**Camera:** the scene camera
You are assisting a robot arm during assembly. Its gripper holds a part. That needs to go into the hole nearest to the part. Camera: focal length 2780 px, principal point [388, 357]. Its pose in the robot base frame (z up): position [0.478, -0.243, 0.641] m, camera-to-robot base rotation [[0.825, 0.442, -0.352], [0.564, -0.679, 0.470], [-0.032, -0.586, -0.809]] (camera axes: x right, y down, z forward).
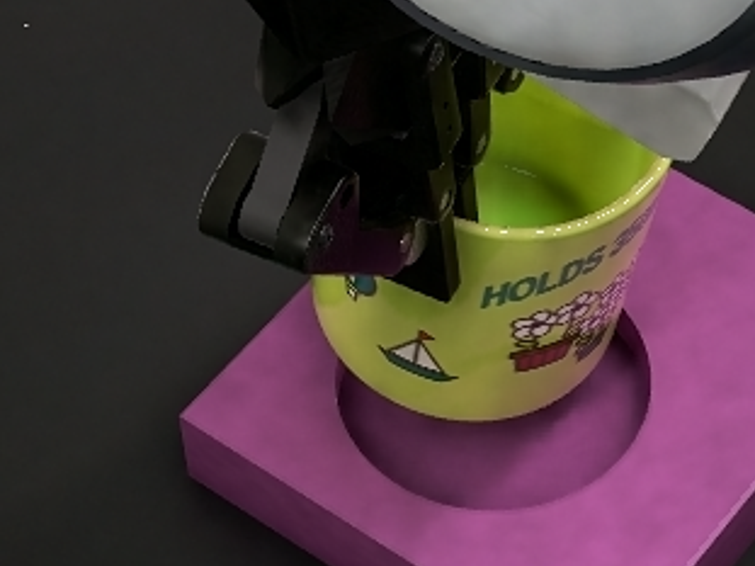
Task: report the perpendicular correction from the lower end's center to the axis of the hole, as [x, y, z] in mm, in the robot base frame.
[18.7, -14.7, 0.0]

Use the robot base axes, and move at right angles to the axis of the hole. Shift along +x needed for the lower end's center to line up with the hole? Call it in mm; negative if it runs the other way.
18.7

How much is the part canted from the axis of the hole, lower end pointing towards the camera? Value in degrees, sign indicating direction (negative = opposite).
-7

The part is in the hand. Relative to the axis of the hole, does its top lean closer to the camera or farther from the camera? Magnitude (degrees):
closer, 7°

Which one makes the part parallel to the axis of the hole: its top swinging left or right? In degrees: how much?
left, 7°

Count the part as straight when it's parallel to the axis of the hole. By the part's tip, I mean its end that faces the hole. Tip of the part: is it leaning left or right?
Left.

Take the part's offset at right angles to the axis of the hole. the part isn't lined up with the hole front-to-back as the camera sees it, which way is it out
back, away from the camera

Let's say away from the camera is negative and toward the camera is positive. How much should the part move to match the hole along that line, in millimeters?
+22.6 mm

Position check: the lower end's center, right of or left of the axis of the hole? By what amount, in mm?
left, 7.4 mm

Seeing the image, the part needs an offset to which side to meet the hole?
The right

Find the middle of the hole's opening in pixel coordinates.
[493, 377]

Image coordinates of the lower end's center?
[464, 287]

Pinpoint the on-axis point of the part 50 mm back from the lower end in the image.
[487, 188]

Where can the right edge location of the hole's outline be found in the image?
[651, 375]

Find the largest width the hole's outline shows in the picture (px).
316 px

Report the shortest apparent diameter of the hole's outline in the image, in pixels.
256 px

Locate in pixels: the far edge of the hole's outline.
[491, 252]

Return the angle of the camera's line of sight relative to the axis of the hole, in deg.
35°

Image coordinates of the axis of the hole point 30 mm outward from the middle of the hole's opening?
[493, 310]

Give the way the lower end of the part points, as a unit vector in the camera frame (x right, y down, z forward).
[-0.09, 0.49, 0.87]

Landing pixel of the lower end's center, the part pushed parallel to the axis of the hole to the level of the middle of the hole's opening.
[465, 310]
